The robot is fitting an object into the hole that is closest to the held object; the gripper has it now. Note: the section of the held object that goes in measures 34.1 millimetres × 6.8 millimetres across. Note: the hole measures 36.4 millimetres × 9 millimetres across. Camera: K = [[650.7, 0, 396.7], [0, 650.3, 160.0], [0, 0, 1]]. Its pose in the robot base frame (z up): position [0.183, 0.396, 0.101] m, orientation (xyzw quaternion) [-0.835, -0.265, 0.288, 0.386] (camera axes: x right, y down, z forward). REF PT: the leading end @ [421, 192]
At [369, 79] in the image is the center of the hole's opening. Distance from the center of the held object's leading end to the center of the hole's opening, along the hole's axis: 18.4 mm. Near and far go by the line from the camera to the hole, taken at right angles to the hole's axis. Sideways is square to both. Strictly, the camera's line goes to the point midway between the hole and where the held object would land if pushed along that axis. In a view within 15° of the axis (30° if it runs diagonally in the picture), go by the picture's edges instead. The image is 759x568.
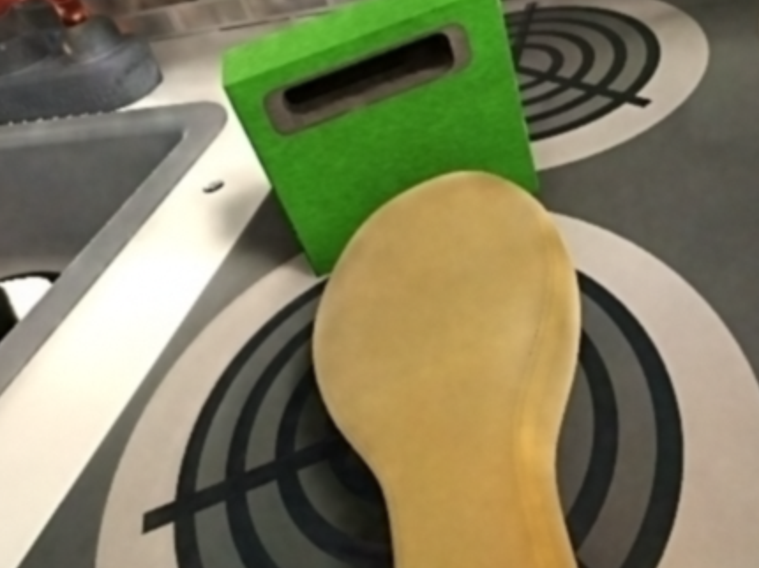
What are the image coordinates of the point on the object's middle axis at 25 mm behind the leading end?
[437, 283]
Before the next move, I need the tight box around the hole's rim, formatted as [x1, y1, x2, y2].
[277, 29, 457, 129]
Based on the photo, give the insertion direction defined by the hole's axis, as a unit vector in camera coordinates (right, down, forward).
[-0.23, -0.49, 0.84]
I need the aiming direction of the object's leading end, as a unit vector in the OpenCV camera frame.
[-0.07, -0.56, 0.82]
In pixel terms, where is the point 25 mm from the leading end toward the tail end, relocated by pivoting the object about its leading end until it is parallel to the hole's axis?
[460, 272]
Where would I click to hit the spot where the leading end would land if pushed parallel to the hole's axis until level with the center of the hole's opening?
[399, 147]
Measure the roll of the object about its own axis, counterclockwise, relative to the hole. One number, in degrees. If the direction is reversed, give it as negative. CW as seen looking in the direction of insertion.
13
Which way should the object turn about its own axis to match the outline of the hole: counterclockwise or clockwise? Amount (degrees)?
13° clockwise
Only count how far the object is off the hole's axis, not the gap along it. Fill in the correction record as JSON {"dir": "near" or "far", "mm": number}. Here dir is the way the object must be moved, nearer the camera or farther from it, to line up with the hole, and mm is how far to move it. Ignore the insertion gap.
{"dir": "near", "mm": 17.9}
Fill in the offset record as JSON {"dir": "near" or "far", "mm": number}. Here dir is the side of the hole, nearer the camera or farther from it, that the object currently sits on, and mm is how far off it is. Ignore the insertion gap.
{"dir": "far", "mm": 17.9}
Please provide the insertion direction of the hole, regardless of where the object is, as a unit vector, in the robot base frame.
[-0.84, 0.54, 0.00]
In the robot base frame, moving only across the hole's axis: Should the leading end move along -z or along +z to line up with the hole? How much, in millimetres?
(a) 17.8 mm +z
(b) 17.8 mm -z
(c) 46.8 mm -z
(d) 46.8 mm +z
a
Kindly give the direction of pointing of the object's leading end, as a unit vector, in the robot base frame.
[-0.74, 0.67, 0.03]
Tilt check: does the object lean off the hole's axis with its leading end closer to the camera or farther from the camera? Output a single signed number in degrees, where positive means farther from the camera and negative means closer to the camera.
-1
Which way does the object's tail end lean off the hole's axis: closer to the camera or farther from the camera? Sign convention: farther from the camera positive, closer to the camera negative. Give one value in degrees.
1
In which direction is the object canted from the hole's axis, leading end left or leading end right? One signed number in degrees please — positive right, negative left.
10
